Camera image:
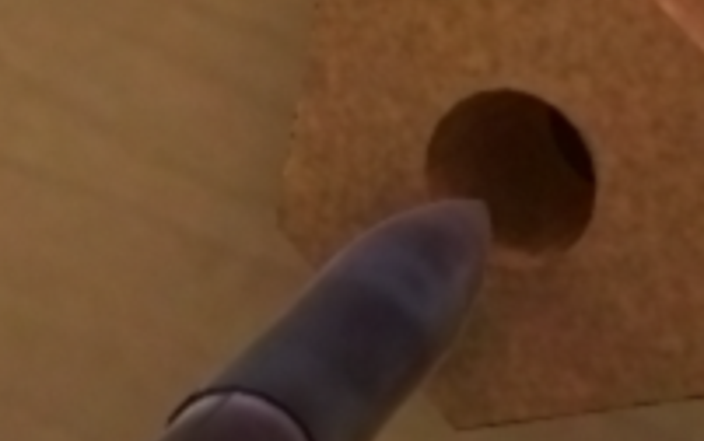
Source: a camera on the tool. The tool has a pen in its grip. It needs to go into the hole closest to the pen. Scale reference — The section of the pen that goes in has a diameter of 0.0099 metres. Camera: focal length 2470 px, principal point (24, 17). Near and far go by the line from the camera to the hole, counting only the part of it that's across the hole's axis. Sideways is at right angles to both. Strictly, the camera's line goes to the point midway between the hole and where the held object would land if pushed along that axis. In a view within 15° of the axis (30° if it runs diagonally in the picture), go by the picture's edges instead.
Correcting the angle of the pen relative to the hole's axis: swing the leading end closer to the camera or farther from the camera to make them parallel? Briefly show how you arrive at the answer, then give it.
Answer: Leading end at (479, 208)
30 mm back along its center line: (353, 345)
If it were straight, that would be at (277, 319)
The difference has a component of 50.0 px closer to the camera
At about 13.14 px/mm, that's 50.0 / 13.14 = 3.8 mm
Its tail end leans asin(3.8 / 30) = 7° that way, so its leading end points farther from the camera
So: closer
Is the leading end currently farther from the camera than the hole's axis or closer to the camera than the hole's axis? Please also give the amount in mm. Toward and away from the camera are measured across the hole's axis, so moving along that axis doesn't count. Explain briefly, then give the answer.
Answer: Leading end at (479, 208), hole at (508, 179)
Gap along the axis ≈ 2.4 mm
Pushed straight in, it lands at (493, 201)
Its miss has a component of 24.4 px farther from the camera
Scale that way ≈ 11.97 px/mm
Offset = 24.4 / 11.97 = 2.0 mm
So: farther, 2.0 mm
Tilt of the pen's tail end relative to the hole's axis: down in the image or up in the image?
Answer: down
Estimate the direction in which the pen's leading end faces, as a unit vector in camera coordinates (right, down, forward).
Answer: [0.42, -0.22, 0.88]
